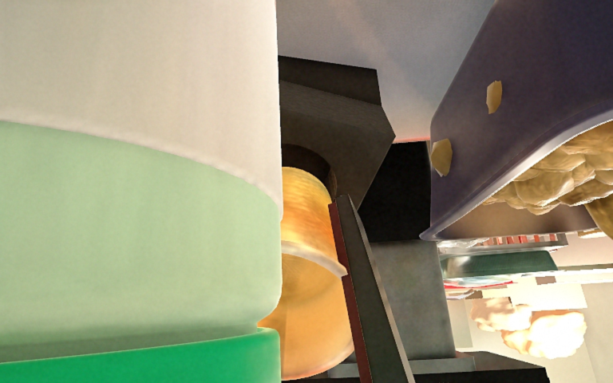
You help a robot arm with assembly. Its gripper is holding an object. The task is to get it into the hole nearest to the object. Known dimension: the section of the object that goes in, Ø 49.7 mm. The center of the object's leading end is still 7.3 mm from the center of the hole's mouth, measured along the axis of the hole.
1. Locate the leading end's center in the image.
[285, 207]
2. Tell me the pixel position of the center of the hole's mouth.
[282, 190]
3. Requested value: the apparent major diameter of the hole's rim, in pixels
111
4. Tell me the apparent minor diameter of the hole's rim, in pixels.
85
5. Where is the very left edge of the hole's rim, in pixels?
[226, 190]
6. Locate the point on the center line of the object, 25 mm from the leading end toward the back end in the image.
[282, 236]
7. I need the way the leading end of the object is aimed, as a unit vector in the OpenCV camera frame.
[0.01, -0.47, 0.88]
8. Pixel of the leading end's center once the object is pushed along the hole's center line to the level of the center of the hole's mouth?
[285, 197]
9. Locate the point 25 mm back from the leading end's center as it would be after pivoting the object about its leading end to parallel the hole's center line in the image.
[286, 245]
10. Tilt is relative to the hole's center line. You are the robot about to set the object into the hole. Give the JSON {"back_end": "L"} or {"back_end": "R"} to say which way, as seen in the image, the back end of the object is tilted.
{"back_end": "L"}
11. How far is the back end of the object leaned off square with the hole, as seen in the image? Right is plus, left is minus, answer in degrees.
-4°
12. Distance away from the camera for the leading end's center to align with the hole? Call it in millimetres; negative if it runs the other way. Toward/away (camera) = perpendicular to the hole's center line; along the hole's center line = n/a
-4.8
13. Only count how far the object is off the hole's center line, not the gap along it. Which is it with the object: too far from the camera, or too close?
Too far from the camera, 4.8 mm.
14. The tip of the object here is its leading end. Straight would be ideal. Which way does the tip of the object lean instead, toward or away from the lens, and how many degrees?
Away from the lens, 12°
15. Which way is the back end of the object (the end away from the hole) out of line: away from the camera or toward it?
Toward it
